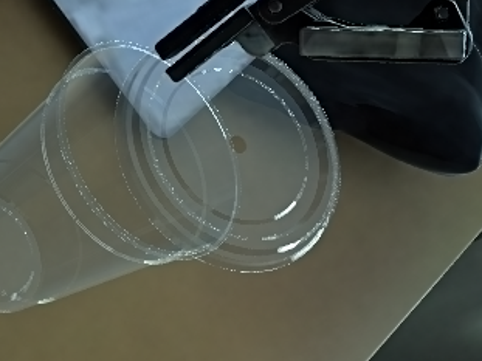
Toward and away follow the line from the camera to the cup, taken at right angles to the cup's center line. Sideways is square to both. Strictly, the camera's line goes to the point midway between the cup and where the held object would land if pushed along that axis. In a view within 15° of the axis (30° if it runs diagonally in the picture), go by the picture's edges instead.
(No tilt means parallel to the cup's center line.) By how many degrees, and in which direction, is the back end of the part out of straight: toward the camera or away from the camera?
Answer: 13°, toward the camera
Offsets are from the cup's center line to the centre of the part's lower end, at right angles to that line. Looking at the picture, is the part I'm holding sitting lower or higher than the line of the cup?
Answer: lower
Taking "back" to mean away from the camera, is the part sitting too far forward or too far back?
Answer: too far back
